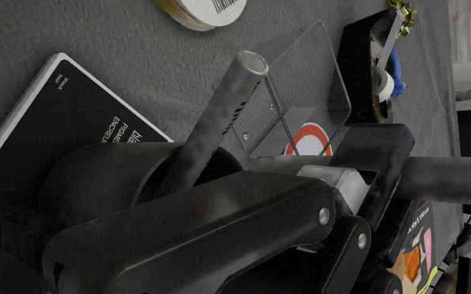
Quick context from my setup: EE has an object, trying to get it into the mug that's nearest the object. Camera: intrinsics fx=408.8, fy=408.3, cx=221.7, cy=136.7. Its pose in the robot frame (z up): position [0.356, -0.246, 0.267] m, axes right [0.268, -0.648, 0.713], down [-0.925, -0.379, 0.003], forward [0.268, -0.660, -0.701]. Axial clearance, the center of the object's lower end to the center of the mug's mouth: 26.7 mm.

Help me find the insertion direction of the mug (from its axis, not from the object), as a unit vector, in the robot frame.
[0.00, 0.00, -1.00]
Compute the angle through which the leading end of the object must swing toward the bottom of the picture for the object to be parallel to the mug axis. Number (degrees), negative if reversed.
-1
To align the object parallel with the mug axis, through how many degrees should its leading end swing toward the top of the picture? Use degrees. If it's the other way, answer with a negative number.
1
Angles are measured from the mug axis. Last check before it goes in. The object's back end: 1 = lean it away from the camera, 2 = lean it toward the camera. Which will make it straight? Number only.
1
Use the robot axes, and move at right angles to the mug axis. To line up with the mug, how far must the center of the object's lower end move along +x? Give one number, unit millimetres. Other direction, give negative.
-28.4
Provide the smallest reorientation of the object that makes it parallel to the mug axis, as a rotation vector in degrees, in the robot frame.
[4, 0, 0]
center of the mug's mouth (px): (199, 228)
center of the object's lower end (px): (248, 170)
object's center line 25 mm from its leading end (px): (294, 172)
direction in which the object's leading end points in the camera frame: [-0.66, 0.03, 0.75]
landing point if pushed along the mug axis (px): (206, 167)
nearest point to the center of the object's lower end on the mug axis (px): (241, 238)
